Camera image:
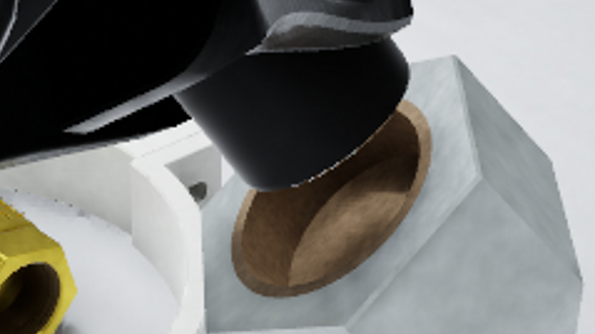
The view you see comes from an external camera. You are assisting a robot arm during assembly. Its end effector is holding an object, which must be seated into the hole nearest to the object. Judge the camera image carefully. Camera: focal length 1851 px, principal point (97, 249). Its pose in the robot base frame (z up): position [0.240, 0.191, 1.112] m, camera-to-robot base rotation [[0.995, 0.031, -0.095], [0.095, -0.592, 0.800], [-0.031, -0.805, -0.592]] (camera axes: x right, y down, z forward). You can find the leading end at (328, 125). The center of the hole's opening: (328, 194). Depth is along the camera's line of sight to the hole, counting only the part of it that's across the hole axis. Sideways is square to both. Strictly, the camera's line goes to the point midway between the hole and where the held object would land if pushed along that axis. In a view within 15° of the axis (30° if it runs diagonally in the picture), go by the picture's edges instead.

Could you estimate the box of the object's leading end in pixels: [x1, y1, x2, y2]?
[245, 57, 414, 196]
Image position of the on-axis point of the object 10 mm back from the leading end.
(286, 71)
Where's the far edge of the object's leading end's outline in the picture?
(298, 101)
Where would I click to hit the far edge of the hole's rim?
(286, 152)
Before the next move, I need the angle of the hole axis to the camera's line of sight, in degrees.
56 degrees
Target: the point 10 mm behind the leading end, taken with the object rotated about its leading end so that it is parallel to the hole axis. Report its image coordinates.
(283, 81)
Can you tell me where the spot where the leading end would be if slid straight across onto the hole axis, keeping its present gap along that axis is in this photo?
(286, 154)
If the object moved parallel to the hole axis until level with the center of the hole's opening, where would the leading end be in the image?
(369, 167)
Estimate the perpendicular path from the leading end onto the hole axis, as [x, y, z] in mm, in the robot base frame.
[-5.6, -0.4, -4.6]
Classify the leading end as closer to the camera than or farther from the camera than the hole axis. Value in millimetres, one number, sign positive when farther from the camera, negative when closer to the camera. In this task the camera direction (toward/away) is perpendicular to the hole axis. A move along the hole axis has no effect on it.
-2
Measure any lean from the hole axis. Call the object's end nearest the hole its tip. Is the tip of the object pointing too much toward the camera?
Yes
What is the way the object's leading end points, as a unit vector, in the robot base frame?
[0.59, -0.07, -0.81]
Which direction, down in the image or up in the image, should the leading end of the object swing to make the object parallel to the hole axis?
up
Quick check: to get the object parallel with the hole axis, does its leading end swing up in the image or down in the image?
up
